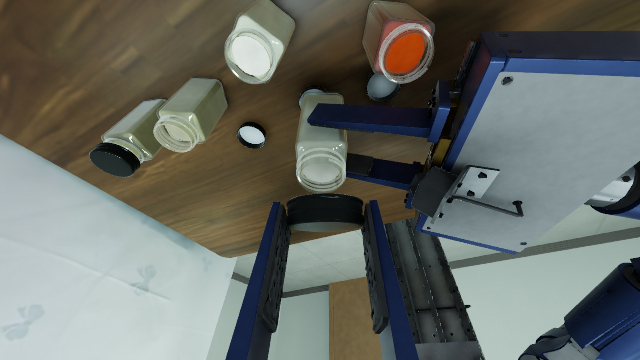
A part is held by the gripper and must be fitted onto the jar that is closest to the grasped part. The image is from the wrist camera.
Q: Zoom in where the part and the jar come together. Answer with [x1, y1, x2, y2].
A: [260, 70, 460, 270]
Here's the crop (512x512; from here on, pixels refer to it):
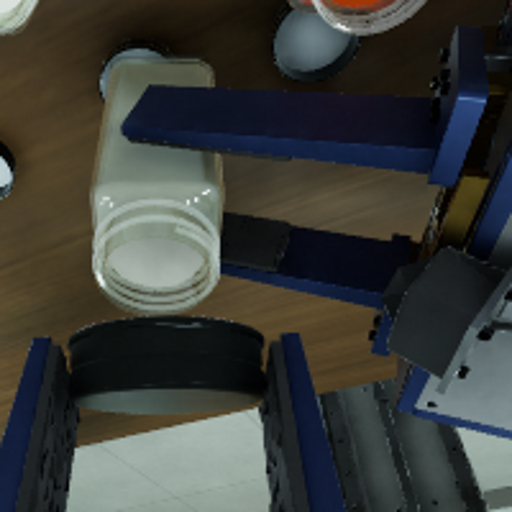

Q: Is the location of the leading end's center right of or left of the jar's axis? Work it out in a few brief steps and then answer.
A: Leading end at [165, 342], jar at [155, 279]
Gap along the axis ≈ 39.4 mm
Pushed straight on, it lands at [166, 221]
Its miss has a component of 9.8 px right
Scale that way ≈ 3.62 px/mm
Offset = 9.8 / 3.62 = 2.7 mm
Final answer: Right

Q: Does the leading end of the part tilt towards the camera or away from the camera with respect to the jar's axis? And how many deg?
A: 23 degrees towards

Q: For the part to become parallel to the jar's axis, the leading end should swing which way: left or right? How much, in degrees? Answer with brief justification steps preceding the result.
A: Leading end at [165, 342]
10 mm back along its center line: [166, 389]
If it were straight, that would be at [165, 382]
The difference has a component of 1.5 px right
At about 4.91 px/mm, that's 1.5 / 4.91 = 0.3 mm
Its tail end leans asin(0.3 / 10) = 2° that way, so its leading end points left
Final answer: 2 degrees right

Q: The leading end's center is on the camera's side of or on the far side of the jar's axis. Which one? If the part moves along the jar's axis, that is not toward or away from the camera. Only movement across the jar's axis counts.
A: Camera's side

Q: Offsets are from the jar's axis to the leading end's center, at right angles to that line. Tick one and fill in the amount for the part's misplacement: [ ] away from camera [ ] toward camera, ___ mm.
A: Toward camera, 22.4 mm
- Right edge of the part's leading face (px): [262, 341]
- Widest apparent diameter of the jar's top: 123 px
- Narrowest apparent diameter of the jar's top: 84 px
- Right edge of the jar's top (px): [217, 280]
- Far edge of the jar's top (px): [155, 318]
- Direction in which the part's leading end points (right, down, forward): [-0.01, -0.94, 0.34]
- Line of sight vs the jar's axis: 47 degrees
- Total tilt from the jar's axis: 23 degrees
